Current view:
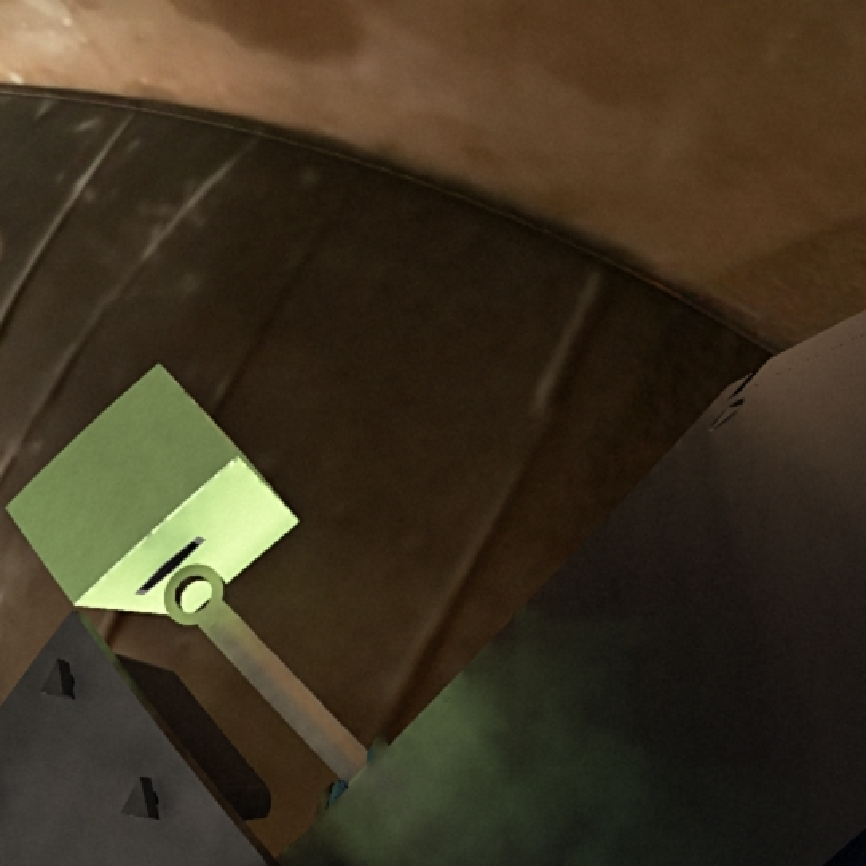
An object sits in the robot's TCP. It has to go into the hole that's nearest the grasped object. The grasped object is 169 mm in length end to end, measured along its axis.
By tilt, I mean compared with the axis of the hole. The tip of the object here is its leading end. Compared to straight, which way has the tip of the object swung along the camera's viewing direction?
Away from the camera
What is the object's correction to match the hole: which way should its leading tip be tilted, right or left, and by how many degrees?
Right, 3.7 degrees
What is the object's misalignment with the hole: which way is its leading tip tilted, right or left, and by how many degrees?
Left, 3.7 degrees
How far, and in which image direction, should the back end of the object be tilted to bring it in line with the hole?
3.7° to the left
